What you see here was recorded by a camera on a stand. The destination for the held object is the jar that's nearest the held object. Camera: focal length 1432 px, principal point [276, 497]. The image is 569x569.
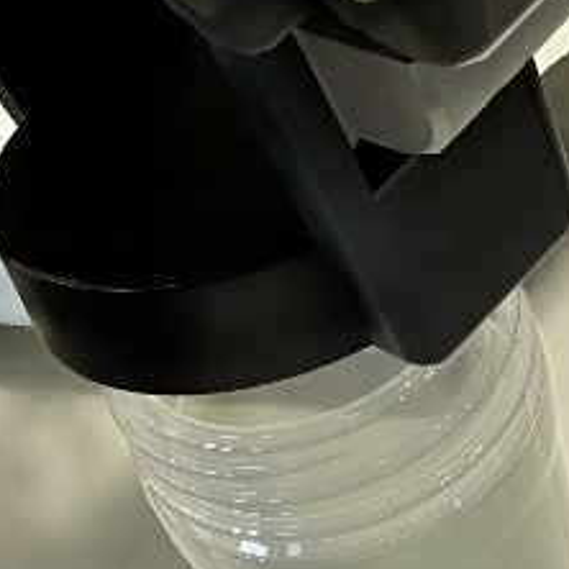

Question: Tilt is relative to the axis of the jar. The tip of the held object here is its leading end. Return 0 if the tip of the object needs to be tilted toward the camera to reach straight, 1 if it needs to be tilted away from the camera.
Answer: 1
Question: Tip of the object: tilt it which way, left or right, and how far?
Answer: 2° to the right
